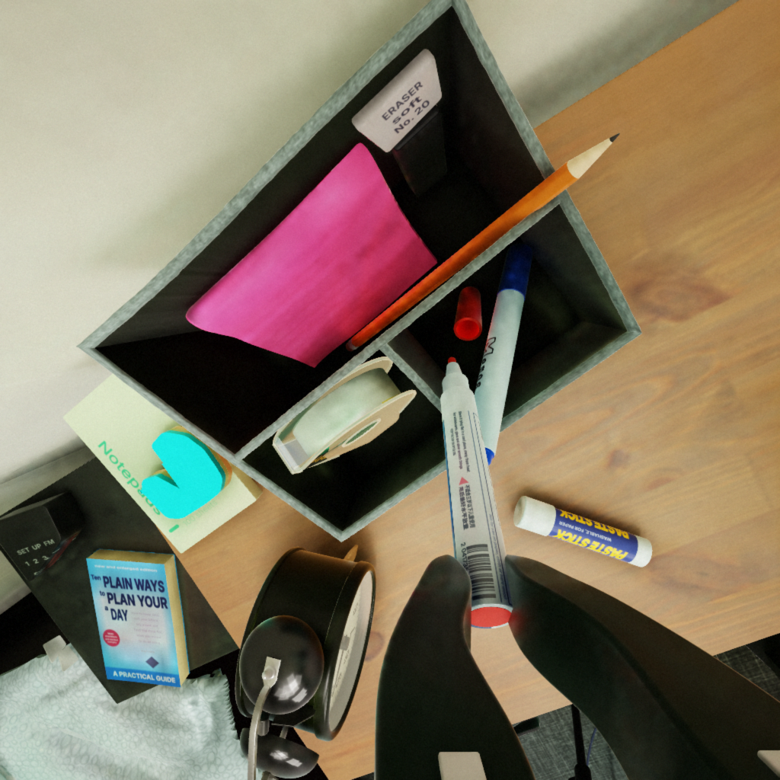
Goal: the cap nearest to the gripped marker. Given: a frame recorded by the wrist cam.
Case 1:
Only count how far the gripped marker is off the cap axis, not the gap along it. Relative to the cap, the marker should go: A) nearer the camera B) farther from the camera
B
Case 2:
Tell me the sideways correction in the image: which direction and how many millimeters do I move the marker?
Right, 7.0 mm
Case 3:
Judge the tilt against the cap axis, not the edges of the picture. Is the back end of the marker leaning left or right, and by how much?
Right, 8°
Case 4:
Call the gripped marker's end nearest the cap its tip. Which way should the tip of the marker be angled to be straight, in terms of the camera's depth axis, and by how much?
Toward the camera, 2°
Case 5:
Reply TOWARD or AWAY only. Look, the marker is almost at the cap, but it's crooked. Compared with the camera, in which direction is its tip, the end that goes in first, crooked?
AWAY
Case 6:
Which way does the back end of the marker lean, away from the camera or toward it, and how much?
Toward the camera, 2 degrees.
